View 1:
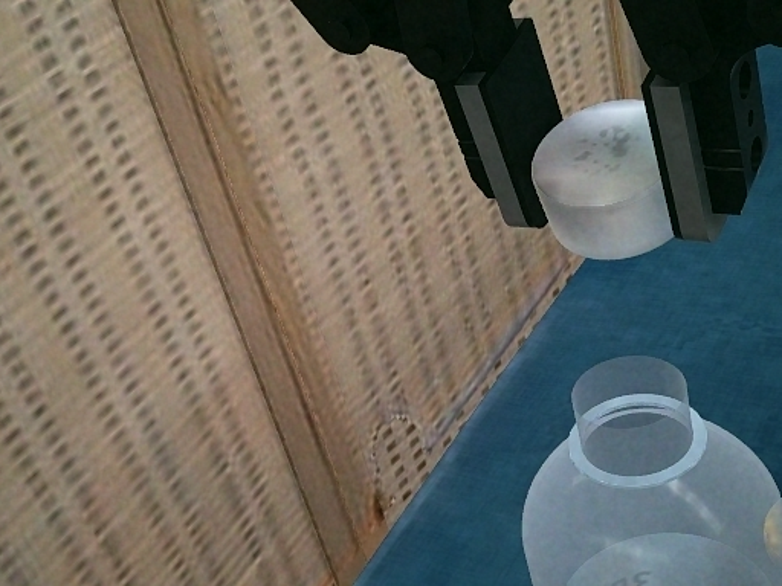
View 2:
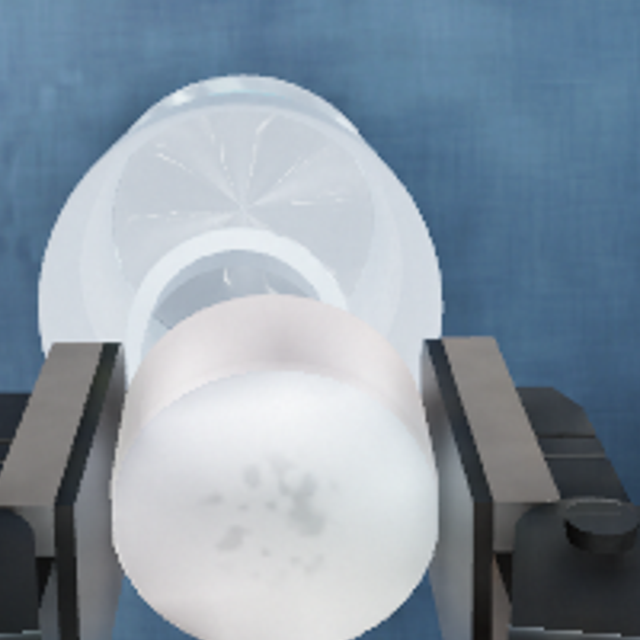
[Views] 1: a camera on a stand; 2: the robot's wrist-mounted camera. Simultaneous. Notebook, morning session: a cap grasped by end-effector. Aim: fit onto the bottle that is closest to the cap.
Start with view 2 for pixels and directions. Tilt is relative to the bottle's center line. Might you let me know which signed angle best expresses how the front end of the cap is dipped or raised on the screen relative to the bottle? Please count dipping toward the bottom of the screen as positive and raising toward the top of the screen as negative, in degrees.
-15.1°
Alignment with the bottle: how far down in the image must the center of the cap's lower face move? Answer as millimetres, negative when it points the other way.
3.6
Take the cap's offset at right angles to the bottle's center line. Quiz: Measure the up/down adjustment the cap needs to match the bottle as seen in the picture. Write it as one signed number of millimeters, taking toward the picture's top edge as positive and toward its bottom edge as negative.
-3.6 mm
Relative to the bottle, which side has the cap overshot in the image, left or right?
Right
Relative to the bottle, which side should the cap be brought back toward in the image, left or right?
Left
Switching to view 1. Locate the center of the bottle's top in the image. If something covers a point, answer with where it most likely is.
[636, 437]
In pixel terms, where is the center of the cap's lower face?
[623, 204]
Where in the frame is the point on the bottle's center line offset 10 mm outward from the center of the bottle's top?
[630, 403]
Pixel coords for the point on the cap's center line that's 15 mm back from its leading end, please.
[605, 149]
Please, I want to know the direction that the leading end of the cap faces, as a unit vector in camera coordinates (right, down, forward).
[0.36, 0.64, 0.68]
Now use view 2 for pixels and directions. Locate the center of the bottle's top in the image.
[238, 341]
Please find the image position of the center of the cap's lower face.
[272, 432]
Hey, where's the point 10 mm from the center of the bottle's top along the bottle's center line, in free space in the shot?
[238, 357]
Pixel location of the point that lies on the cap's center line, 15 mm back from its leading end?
[274, 519]
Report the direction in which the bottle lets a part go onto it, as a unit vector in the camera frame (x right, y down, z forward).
[0.01, -0.02, 1.00]
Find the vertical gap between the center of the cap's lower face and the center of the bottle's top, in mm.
59.9 mm
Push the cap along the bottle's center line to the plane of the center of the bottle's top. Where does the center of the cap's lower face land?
[266, 314]
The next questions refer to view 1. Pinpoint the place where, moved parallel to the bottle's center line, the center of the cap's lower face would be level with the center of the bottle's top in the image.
[658, 430]
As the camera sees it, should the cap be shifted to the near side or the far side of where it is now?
the near side
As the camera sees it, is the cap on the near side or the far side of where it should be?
the far side
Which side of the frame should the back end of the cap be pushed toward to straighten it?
Right
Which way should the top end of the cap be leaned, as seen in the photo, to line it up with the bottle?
Right
